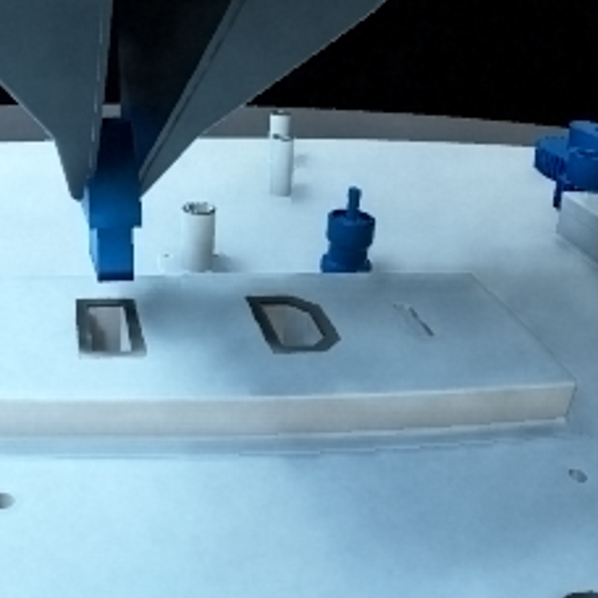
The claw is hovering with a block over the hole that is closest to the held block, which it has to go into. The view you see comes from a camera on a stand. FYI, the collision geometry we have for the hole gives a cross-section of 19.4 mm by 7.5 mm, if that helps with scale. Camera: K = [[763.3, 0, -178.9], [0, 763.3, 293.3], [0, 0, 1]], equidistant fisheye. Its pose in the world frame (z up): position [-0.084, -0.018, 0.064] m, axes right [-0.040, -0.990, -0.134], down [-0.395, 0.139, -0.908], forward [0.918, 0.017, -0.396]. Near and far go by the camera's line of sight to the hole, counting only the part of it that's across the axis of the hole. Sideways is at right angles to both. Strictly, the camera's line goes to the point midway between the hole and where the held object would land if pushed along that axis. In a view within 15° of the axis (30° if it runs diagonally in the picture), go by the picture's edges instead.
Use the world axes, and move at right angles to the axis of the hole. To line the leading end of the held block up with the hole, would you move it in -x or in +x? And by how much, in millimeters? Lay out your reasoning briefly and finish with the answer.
Move right ≈ 0.0 mm, along [-0.38, -0.92, 0.00]
Move away from the camera ≈ -2.1 mm, along [0.92, -0.38, 0.00]
x: 0.0 × -0.38 + -2.1 × 0.92 = -1.9 mm
Answer: -x, 1.9 mm
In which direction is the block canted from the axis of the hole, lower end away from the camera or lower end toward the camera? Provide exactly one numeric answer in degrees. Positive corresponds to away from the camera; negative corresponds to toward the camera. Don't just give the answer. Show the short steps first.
If it were straight, the block would be seen about 67° from end-on
It's seen about 72° from end-on
Its rear end leans 72 - 67 = 5° away from the camera, so its lower end points toward the camera
Answer: -5
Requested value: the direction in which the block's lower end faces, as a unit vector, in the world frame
[-0.09, 0.01, -1.00]
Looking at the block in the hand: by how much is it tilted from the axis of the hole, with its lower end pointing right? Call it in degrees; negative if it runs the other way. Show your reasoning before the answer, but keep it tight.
Lower end at x=110, y=265
20 mm back along its center line: x=106, y=157
If it were straight, that would be at x=109, y=159
The difference has a component of 3.1 px left
At about 5.57 px/mm, that's 3.1 / 5.57 = 0.6 mm
Its rear end leans asin(0.6 / 20) = 2° that way, so its lower end points right
Answer: +2
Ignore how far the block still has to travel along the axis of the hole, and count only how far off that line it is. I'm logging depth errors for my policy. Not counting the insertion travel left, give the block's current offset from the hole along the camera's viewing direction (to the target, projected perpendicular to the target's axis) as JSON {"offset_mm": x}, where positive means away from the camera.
{"offset_mm": 2.1}
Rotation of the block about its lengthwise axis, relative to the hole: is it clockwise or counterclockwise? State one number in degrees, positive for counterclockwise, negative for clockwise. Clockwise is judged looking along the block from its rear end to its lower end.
+2
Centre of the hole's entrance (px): x=108, y=325
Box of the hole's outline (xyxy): [87, 303, 132, 350]
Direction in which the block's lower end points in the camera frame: [0.13, 0.94, 0.31]
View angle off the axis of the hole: 63°
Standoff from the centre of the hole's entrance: 11.3 mm
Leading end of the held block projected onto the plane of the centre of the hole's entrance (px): x=108, y=320
